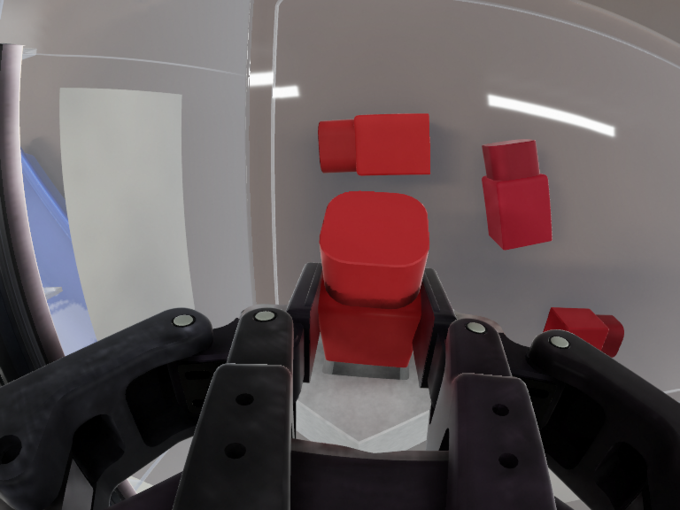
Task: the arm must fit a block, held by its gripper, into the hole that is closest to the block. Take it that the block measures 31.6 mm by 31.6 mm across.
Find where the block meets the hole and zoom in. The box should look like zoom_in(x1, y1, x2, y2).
zoom_in(180, 120, 500, 440)
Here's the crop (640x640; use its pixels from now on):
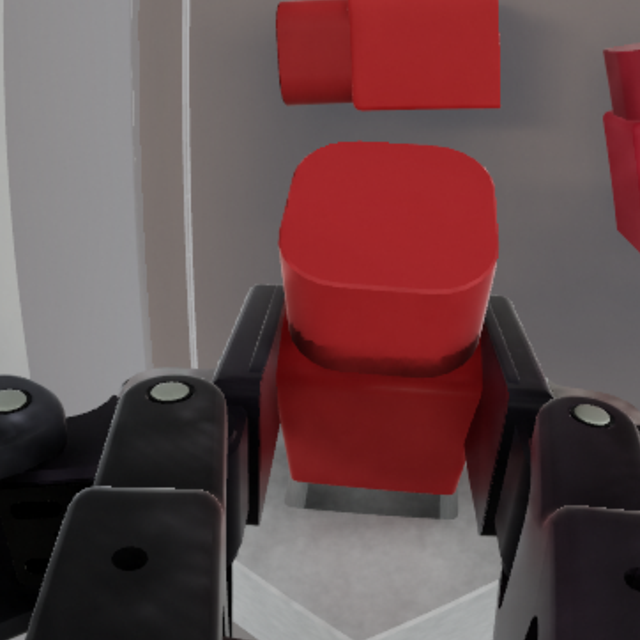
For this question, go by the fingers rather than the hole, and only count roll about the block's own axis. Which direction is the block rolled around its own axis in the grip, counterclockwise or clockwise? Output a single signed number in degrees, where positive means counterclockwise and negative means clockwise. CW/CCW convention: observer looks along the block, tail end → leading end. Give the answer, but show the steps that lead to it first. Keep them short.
Across its leading end, its midline runs from (301, 410) to (458, 423)
Square in the fingers, that would run from (301, 412) to (458, 421)
So it's rolled about 2° clockwise
Final answer: -2
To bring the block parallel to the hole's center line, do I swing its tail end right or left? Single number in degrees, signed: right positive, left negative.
0
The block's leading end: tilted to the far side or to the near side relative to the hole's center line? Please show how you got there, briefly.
Leading end at (379, 417)
50 mm back along its center line: (389, 243)
If it were straight, that would be at (392, 206)
The difference has a component of 32.7 px to the near side
At about 3.9 px/mm, that's 32.7 / 3.9 = 8.4 mm
Its tail end leans asin(8.4 / 50) = 10° that way, so its leading end points to the far side
Final answer: far side
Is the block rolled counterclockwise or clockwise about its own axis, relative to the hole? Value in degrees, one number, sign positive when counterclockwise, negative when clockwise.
-1
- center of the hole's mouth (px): (376, 445)
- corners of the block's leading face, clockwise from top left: (312, 347), (459, 358), (455, 496), (289, 481)
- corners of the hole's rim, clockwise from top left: (306, 379), (456, 389), (458, 519), (283, 506)
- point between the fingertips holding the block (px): (378, 345)
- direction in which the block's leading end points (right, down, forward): [0.04, 0.67, 0.75]
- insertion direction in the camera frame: [0.02, 0.78, 0.62]
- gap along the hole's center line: 8.5 mm
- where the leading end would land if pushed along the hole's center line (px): (378, 443)
